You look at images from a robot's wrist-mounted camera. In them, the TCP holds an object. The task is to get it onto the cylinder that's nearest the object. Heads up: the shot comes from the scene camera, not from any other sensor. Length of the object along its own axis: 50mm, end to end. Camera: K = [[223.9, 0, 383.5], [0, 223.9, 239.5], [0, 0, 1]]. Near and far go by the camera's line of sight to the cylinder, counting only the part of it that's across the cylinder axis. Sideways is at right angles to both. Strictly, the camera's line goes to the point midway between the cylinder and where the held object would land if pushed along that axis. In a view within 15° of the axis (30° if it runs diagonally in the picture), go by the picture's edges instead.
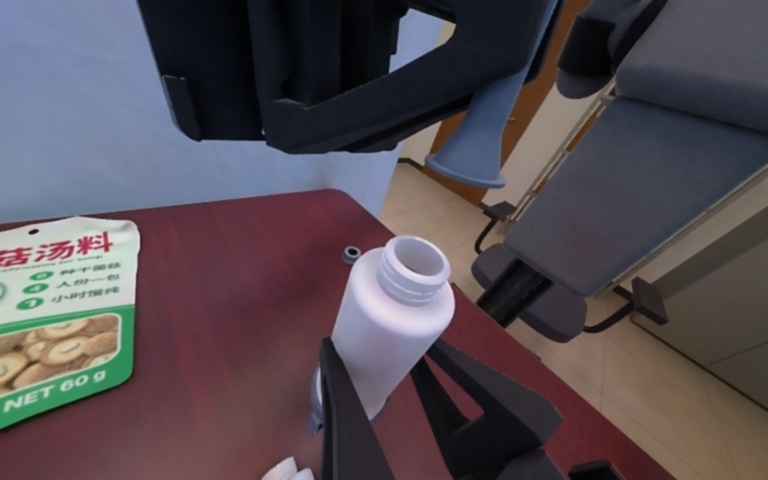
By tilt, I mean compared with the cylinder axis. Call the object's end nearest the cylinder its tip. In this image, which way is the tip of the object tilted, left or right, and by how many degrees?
Right, 5.2 degrees

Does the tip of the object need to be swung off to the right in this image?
No.
